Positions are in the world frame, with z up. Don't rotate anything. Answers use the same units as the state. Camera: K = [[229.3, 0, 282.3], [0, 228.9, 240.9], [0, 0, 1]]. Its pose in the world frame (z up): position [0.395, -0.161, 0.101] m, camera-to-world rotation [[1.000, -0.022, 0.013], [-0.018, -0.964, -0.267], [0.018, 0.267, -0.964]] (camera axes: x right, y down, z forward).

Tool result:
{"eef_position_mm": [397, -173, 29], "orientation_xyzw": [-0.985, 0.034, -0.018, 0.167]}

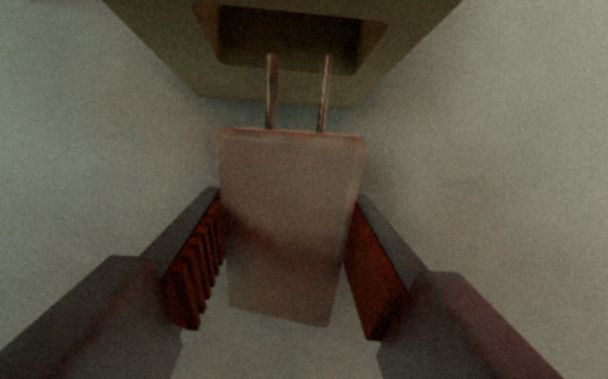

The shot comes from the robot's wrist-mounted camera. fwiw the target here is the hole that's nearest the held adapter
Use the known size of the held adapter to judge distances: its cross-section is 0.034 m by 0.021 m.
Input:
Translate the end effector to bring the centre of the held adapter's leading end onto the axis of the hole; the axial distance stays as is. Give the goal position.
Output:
[394, -173, 29]
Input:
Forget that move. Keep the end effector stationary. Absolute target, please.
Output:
[397, -173, 29]
